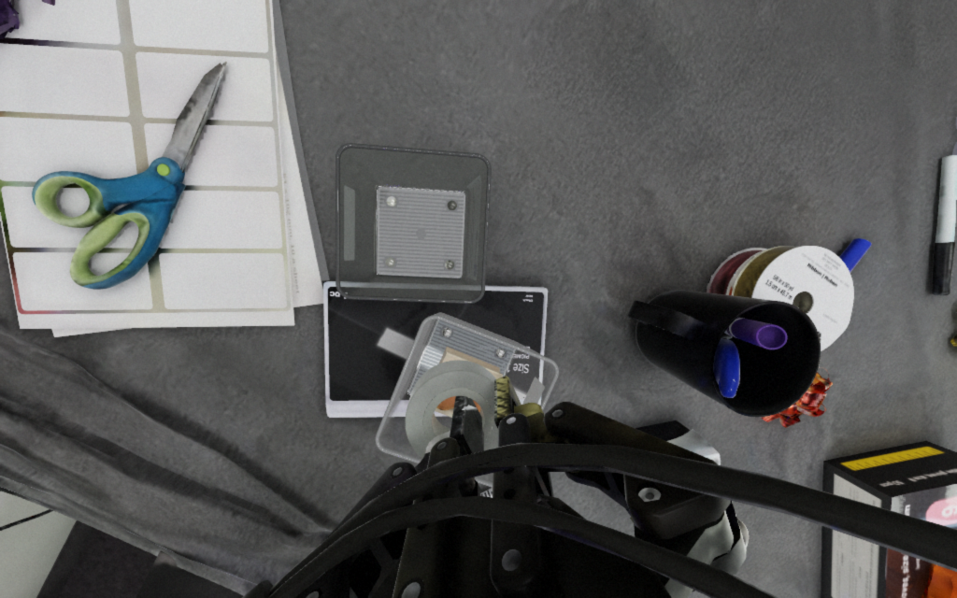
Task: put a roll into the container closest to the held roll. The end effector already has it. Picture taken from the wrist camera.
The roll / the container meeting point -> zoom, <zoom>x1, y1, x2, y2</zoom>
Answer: <zoom>220, 150, 650, 580</zoom>
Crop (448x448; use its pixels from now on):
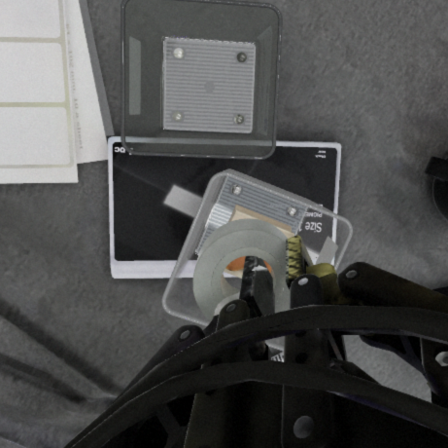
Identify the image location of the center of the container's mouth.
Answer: [258, 266]
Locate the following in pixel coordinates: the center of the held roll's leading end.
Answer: [247, 266]
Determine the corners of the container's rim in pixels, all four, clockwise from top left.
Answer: [217, 171], [354, 225], [296, 352], [161, 308]
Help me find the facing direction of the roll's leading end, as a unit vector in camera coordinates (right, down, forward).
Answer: [-0.09, -0.10, 0.99]
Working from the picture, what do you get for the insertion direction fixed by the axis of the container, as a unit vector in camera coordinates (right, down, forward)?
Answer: [-0.10, -0.13, 0.99]
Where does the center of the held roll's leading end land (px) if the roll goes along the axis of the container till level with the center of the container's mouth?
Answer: [245, 243]
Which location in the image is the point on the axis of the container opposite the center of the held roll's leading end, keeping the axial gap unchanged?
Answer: [262, 292]
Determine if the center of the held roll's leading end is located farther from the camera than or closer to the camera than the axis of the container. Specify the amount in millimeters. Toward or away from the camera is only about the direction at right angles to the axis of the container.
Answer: 16.3 mm closer
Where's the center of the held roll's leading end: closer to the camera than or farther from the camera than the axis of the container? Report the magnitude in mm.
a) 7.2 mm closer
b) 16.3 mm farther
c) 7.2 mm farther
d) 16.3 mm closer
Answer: d
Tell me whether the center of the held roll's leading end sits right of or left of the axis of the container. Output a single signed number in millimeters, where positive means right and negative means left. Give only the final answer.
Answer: -6.9
